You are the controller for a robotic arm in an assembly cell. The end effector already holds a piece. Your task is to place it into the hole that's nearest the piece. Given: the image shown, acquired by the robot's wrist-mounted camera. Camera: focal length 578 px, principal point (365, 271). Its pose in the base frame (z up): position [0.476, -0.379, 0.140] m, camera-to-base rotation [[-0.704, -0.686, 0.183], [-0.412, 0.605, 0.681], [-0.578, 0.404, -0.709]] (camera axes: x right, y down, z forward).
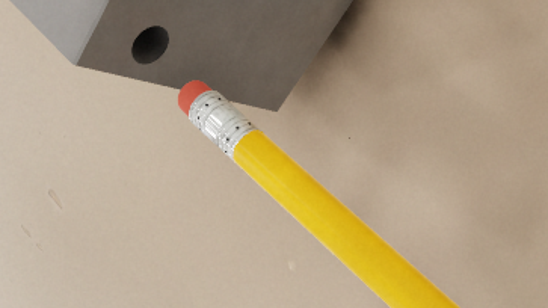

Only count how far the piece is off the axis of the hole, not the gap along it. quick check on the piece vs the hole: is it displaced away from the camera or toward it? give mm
toward the camera, 4 mm
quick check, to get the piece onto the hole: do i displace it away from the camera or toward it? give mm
away from the camera, 4 mm
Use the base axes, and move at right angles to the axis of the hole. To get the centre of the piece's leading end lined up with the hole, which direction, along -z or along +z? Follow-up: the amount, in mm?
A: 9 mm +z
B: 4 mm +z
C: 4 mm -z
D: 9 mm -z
C
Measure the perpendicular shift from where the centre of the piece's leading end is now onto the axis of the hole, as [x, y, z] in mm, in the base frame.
[0.0, 1.5, -3.6]
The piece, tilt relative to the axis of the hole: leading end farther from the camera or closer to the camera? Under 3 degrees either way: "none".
Farther
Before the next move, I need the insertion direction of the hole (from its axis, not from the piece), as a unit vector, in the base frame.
[1.00, 0.00, 0.00]
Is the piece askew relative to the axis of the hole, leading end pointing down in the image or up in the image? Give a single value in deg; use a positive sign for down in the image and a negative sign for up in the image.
2
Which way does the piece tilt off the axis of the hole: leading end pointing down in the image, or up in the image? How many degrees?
Down, 2 degrees
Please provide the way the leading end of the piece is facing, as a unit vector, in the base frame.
[0.99, 0.10, -0.07]
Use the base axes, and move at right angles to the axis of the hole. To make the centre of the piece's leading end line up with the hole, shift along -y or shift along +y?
+y
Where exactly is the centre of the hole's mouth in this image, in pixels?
(150, 45)
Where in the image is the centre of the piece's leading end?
(190, 94)
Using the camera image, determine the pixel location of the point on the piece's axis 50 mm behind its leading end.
(384, 271)
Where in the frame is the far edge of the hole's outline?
(161, 56)
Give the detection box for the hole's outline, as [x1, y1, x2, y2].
[131, 25, 168, 64]
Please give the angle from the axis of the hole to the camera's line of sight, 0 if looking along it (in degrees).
51 degrees
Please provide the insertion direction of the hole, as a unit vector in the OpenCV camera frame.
[-0.70, -0.69, 0.18]
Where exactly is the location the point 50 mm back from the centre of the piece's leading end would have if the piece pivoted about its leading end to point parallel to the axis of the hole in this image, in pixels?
(384, 283)
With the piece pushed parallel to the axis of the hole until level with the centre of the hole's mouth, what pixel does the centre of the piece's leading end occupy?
(135, 41)
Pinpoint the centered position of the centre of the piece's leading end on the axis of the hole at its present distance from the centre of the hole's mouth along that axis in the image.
(204, 97)
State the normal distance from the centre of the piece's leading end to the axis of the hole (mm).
4 mm
